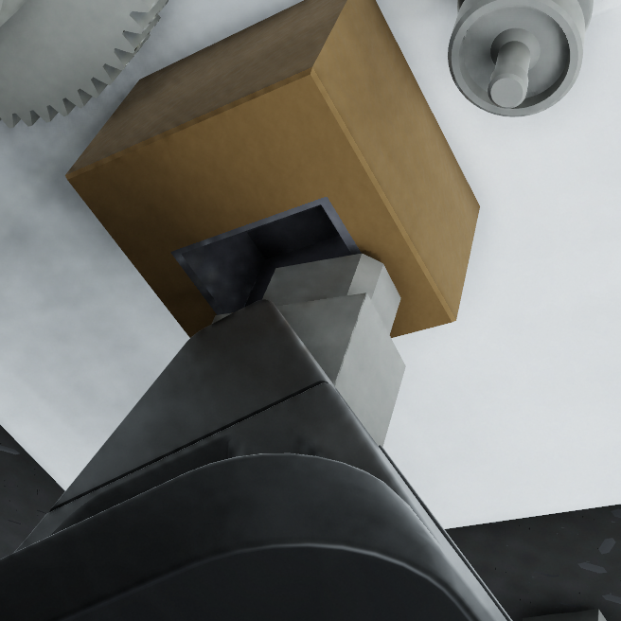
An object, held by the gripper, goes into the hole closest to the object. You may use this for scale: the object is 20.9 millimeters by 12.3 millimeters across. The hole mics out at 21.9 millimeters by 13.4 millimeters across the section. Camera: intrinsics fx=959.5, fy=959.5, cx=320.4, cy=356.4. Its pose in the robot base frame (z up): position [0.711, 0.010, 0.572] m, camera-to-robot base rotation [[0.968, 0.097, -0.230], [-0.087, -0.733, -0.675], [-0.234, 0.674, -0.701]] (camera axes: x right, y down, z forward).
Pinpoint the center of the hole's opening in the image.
[274, 270]
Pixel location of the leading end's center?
[331, 284]
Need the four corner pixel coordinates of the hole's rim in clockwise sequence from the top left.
[180, 253], [321, 204], [371, 286], [234, 327]
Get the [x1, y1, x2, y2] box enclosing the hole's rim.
[180, 204, 371, 327]
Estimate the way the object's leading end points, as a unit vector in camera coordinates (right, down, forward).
[0.27, -0.72, 0.64]
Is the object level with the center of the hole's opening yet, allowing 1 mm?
Yes
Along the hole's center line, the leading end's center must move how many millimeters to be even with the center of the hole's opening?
0.9 mm
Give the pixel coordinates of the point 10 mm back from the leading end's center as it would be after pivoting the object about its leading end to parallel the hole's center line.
[312, 335]
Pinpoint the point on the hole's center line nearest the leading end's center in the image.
[272, 274]
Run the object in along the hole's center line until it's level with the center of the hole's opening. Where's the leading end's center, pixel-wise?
[332, 280]
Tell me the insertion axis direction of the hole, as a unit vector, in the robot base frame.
[0.00, 0.00, -1.00]
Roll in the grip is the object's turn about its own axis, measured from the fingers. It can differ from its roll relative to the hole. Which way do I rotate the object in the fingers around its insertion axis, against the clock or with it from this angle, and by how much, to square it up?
Against the clock, 6°
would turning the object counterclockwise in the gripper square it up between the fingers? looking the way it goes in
yes
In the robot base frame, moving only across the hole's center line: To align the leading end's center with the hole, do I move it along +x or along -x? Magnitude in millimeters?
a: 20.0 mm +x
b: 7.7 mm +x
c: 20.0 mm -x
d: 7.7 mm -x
d
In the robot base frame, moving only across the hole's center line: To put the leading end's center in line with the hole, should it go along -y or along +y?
+y
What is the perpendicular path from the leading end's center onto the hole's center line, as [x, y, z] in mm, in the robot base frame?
[-7.7, 0.9, 0.0]
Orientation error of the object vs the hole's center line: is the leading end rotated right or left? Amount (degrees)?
0°
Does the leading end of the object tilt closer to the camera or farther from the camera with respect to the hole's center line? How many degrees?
Closer, 5°
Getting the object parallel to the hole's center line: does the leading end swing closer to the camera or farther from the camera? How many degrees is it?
Farther, 5°
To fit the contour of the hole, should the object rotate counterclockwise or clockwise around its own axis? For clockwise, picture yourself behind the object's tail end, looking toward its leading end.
Counterclockwise
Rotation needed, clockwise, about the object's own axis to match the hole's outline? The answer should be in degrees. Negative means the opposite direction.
-6
